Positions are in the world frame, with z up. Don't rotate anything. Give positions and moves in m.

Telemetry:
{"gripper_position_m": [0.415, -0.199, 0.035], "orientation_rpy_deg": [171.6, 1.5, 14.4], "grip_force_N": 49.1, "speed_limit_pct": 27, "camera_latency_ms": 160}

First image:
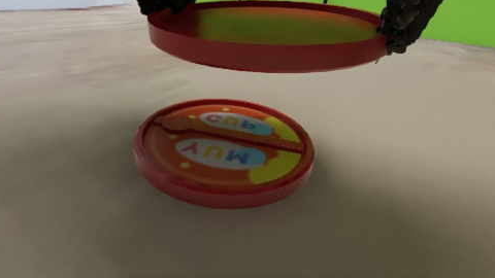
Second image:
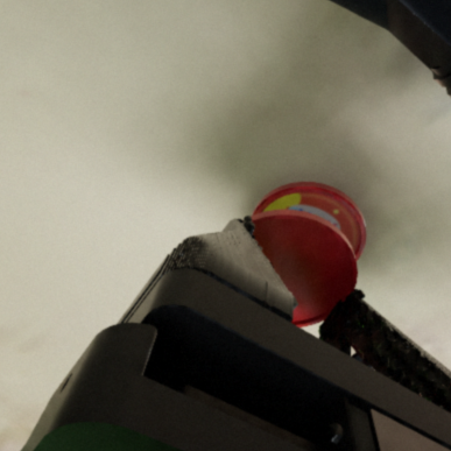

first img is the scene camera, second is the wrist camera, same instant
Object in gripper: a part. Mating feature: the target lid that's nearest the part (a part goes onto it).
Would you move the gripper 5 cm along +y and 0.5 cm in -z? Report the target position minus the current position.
[0.000, 0.050, -0.005]
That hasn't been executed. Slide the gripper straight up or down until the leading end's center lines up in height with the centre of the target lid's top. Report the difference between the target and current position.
[0.000, 0.000, -0.029]
